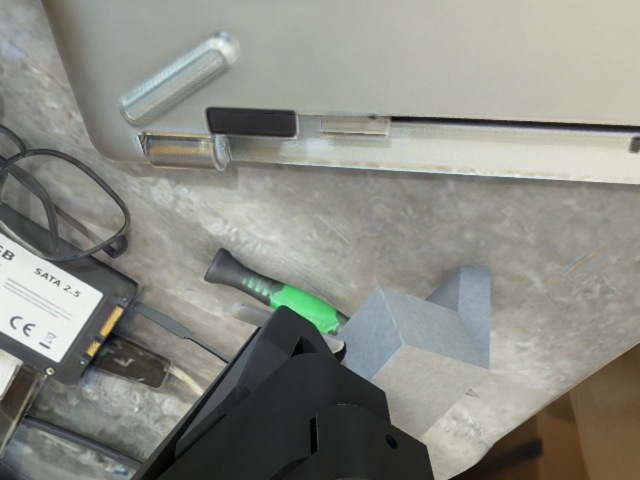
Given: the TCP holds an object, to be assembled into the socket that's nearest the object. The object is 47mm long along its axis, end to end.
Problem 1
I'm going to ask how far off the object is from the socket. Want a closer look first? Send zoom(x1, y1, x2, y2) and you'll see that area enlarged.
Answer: zoom(310, 300, 410, 400)
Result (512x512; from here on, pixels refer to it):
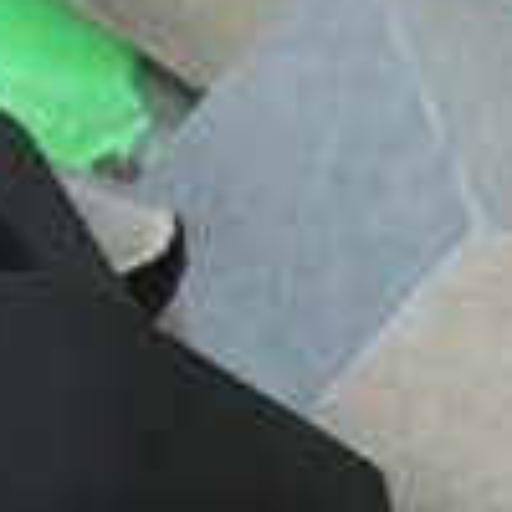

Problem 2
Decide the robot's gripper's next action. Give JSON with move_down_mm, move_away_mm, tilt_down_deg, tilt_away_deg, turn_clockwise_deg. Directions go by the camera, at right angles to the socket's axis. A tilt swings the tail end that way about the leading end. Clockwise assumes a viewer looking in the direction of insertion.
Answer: {"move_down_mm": 3.2, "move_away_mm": 4.7, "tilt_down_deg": 3, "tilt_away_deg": 10, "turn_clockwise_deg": 0}

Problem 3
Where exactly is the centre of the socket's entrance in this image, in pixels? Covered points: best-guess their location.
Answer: (143, 292)

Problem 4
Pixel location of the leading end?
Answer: (162, 248)

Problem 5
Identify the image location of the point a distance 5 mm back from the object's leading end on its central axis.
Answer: (110, 229)

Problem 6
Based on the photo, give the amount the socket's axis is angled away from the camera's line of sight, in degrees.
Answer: 56.6

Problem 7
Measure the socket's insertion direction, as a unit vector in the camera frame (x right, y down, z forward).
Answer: [0.82, 0.31, 0.48]

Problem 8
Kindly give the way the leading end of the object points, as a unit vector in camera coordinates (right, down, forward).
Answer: [0.71, 0.36, 0.61]

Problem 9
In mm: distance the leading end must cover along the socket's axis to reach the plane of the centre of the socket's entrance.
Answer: 2.5 mm

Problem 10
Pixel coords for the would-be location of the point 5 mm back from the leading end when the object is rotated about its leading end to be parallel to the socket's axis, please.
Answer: (101, 231)

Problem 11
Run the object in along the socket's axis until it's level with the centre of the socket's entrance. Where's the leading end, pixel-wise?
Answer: (193, 256)
